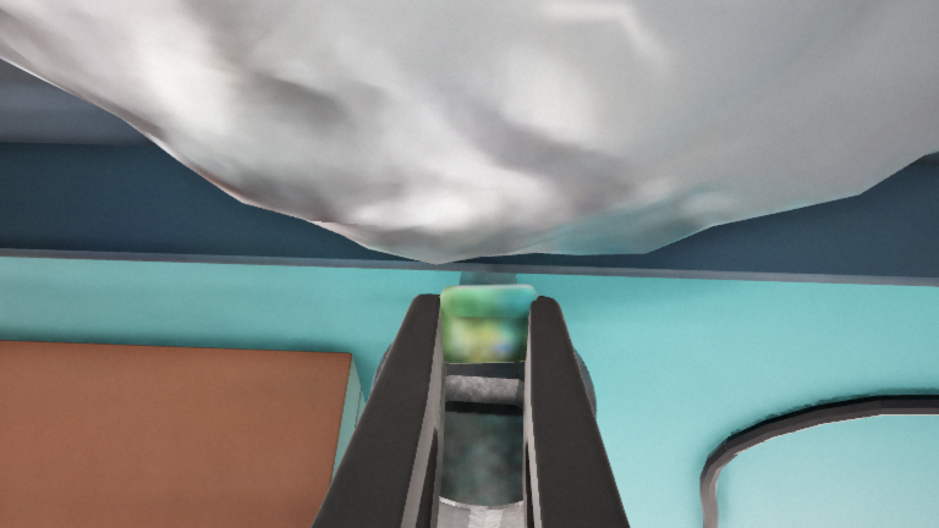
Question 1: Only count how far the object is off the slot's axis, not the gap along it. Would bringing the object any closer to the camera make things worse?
Yes
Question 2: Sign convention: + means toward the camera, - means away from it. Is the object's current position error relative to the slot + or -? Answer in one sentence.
The error is +.
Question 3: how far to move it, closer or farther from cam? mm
farther, 0.9 mm
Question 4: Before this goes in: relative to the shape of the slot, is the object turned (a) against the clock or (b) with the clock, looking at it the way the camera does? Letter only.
a
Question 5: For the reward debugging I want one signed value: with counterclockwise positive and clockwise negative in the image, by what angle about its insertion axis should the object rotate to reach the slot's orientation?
-5°
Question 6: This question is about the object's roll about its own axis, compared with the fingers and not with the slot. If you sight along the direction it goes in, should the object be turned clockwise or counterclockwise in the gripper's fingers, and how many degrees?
Clockwise, 5 degrees
